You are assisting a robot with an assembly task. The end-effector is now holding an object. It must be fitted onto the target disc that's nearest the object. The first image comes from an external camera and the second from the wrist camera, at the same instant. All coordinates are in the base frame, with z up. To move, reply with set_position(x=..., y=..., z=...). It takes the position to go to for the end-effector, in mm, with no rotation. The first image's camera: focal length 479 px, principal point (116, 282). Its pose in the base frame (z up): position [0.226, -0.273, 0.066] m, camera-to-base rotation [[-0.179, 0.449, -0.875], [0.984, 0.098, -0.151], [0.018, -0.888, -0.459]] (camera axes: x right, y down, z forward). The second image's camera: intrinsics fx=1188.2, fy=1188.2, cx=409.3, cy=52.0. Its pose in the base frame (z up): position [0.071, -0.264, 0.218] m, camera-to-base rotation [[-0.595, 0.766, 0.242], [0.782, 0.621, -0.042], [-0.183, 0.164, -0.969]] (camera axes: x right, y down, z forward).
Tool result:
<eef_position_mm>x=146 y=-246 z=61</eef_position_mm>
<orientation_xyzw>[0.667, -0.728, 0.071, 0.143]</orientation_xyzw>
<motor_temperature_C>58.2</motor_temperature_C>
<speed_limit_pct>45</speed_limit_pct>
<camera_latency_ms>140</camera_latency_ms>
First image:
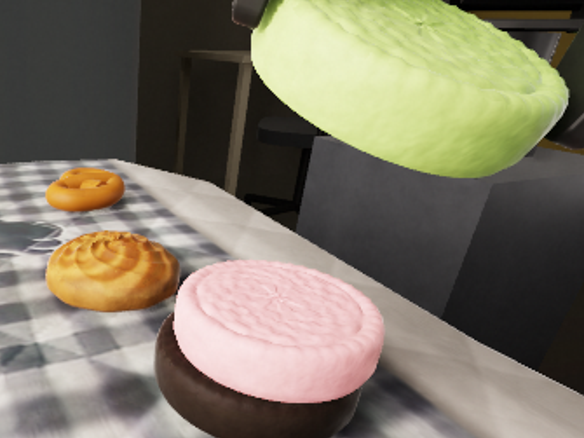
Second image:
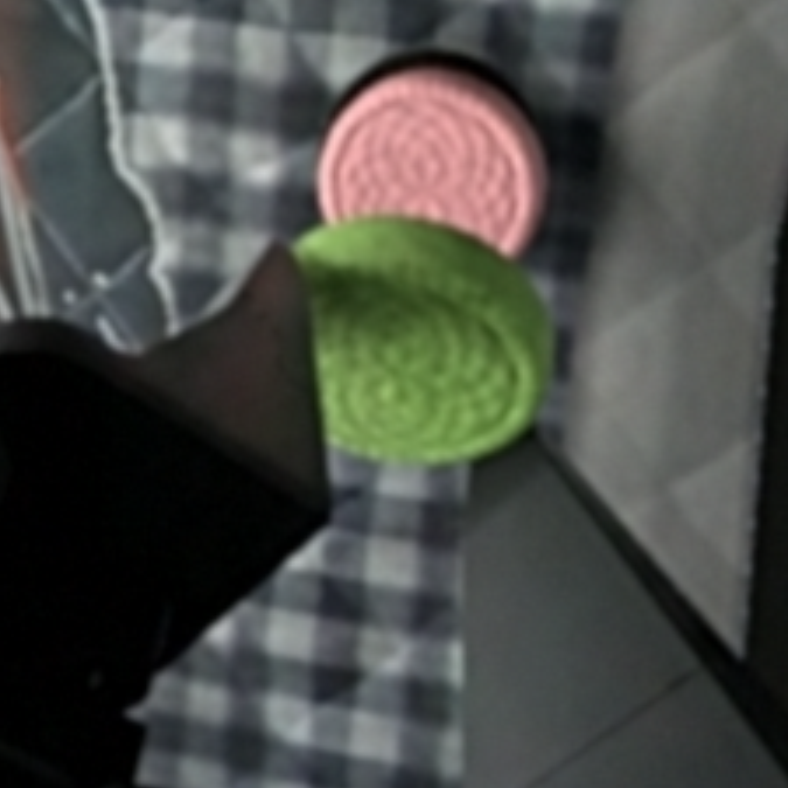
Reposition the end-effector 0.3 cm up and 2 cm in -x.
set_position(x=126, y=-246, z=64)
